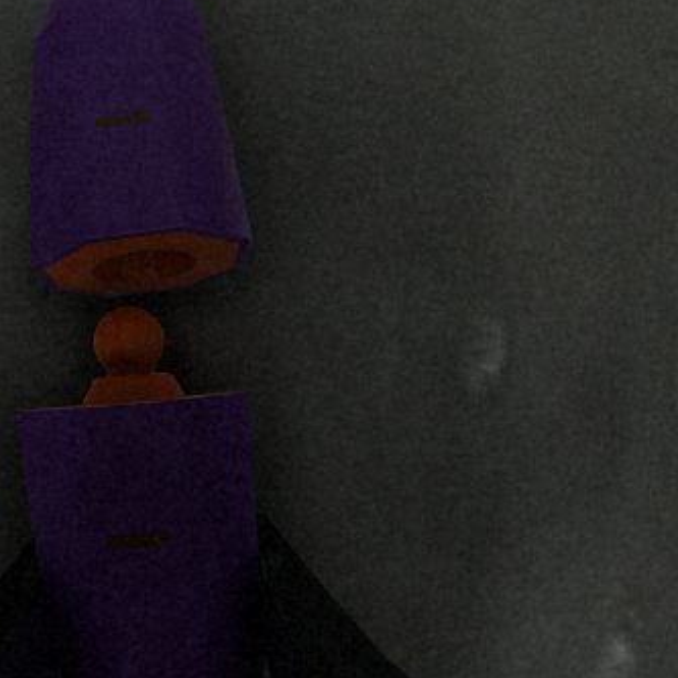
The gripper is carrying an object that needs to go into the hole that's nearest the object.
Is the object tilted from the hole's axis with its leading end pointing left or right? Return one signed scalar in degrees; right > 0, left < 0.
1.6
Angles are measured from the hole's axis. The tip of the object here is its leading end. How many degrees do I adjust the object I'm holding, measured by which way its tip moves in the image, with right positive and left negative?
-1.6°
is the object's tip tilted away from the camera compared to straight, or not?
no
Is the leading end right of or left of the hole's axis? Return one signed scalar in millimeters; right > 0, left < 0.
-3.6
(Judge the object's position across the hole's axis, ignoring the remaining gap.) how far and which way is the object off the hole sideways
3.6 mm left
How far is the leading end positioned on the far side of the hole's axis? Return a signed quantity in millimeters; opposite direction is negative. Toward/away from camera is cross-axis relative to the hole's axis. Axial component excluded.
-0.2
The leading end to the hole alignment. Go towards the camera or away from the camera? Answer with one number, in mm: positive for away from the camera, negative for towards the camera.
0.2
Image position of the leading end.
[125, 307]
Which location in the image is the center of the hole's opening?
[144, 267]
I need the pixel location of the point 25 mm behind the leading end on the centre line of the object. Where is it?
[140, 465]
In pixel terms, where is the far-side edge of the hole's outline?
[144, 280]
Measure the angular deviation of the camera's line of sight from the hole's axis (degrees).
74.0
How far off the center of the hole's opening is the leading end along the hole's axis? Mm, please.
6.2 mm
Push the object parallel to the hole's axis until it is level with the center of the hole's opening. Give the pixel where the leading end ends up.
[121, 269]
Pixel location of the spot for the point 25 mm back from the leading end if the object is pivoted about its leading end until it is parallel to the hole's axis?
[145, 466]
